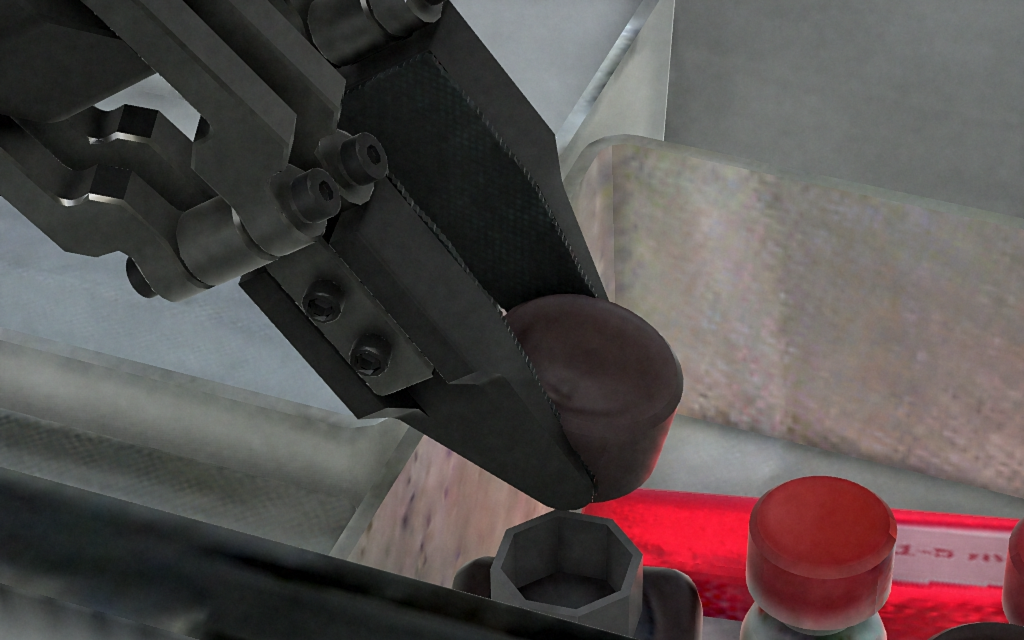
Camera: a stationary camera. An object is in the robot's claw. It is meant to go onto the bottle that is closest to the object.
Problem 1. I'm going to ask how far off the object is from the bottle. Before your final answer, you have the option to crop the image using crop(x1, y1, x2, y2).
crop(300, 240, 700, 640)
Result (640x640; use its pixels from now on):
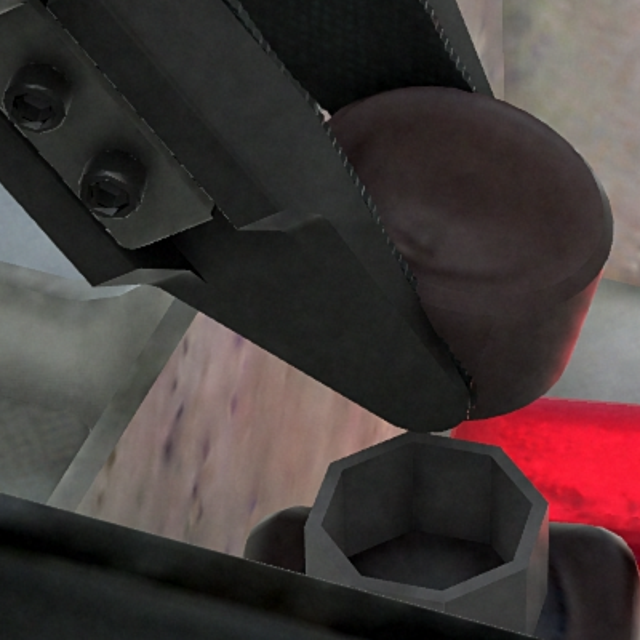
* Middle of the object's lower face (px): x=422, y=309
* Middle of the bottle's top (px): x=427, y=514
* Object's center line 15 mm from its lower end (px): x=463, y=192
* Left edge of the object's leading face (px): x=270, y=284
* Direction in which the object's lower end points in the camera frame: [-0.23, 0.70, 0.68]
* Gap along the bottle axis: 25.2 mm
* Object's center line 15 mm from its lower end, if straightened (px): x=421, y=180
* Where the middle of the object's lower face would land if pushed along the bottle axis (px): x=424, y=512

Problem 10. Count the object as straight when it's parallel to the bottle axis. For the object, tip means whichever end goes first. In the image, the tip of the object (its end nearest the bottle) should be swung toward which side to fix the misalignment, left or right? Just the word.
right

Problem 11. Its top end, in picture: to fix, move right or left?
left

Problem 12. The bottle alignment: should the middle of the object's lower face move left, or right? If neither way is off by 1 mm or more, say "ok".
ok

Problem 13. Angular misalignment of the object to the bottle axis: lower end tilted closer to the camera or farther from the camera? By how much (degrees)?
Farther, 4°

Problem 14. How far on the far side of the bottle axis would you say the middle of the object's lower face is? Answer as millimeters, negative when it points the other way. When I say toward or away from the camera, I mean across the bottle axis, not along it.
0.3
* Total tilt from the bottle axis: 15°
